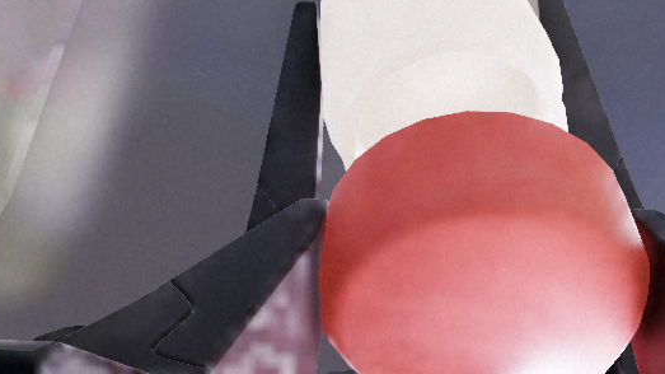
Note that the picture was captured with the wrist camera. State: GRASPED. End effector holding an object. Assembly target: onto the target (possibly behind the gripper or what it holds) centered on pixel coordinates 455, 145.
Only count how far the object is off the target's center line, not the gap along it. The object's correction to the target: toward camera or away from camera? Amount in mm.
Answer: Toward camera, 7 mm.

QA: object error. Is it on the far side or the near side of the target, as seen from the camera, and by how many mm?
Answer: Far side, 7 mm

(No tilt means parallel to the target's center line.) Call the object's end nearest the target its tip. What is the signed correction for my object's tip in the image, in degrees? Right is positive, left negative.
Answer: -6°

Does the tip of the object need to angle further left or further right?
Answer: Further left

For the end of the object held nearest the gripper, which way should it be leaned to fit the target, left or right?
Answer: right

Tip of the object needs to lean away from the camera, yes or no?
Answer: Yes

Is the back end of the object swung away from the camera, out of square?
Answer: Yes
